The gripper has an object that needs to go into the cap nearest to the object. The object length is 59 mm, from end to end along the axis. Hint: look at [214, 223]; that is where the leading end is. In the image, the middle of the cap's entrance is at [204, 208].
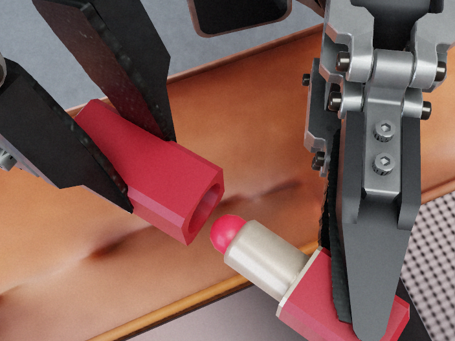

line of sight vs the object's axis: 75°
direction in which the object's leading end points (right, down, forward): [-0.81, -0.53, 0.25]
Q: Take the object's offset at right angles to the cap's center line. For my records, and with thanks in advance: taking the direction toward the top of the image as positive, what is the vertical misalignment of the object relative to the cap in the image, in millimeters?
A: -2.4 mm
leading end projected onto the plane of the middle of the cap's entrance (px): [205, 218]
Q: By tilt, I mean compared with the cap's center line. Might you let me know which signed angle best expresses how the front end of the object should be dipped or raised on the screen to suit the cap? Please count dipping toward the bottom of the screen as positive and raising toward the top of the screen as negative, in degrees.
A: +4°
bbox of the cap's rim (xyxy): [188, 183, 220, 233]
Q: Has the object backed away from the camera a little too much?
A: Yes
